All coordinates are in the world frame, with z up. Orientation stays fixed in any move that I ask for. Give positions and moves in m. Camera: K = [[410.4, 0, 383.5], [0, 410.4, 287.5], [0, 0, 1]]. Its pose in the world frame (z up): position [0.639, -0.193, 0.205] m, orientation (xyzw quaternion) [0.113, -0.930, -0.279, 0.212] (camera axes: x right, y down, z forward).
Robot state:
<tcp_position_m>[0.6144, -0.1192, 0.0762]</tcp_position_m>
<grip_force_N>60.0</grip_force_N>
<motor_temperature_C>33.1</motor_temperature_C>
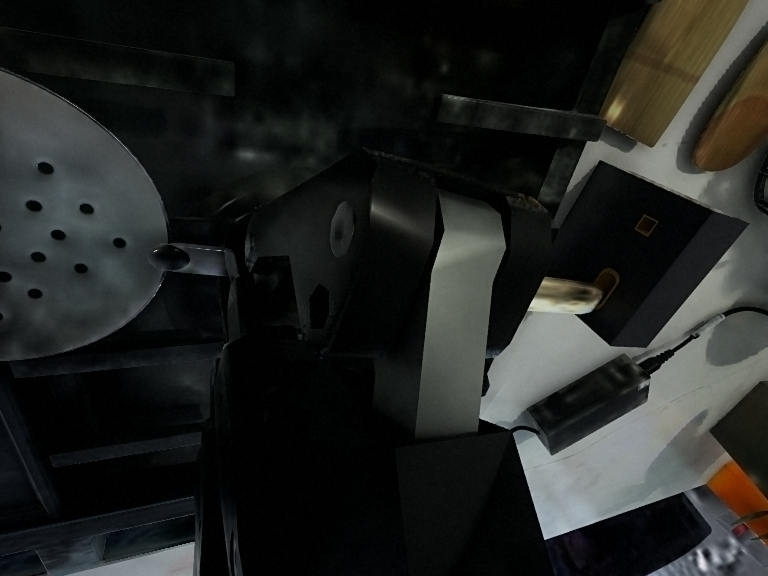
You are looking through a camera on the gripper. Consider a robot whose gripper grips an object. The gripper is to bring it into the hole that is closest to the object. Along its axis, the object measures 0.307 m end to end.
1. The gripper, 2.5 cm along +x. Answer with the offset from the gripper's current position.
[0.0250, 0.0000, 0.0000]
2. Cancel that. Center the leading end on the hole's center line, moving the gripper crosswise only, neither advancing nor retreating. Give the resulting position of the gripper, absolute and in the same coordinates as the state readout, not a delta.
[0.6144, -0.1263, 0.0752]
